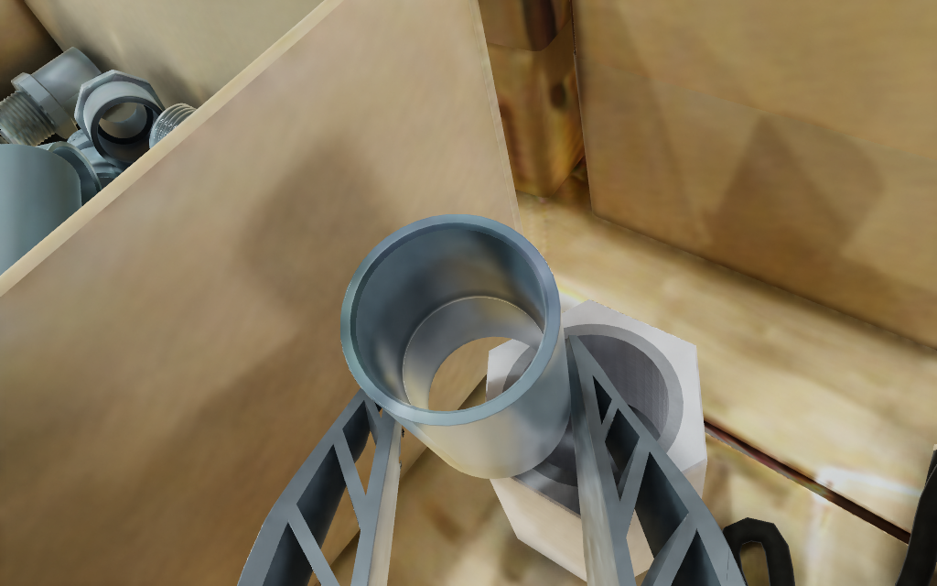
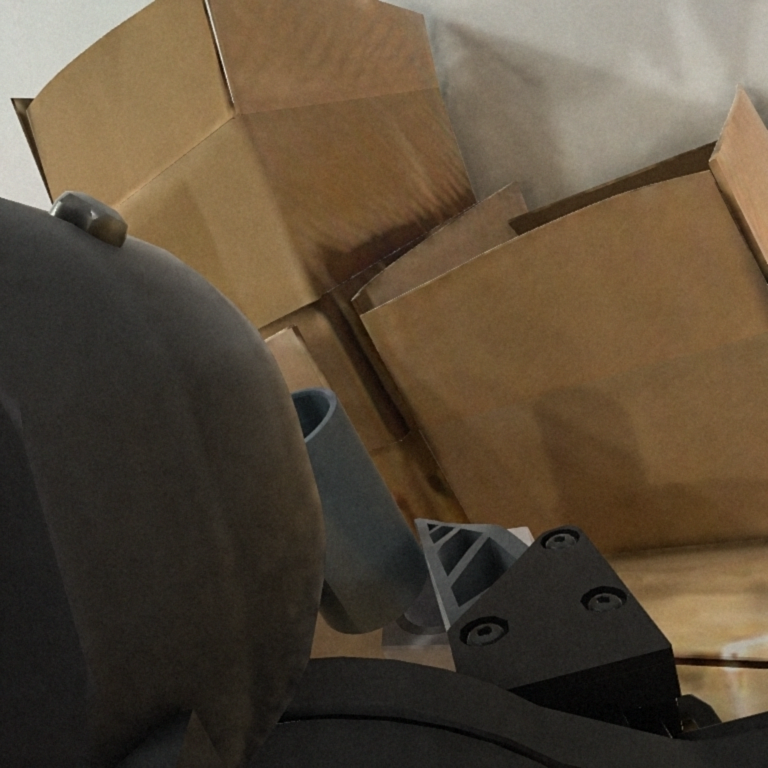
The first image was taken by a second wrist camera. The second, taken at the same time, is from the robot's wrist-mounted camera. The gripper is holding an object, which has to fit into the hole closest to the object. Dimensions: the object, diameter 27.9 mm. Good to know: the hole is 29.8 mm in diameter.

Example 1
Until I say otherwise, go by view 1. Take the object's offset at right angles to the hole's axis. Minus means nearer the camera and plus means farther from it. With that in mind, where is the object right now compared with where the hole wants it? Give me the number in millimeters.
-1.2 mm

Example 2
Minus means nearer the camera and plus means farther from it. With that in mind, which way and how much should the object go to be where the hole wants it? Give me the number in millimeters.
+1.2 mm

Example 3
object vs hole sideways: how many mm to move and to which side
17.5 mm, right

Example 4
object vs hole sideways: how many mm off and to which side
17.5 mm, left

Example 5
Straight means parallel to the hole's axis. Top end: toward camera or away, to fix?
away
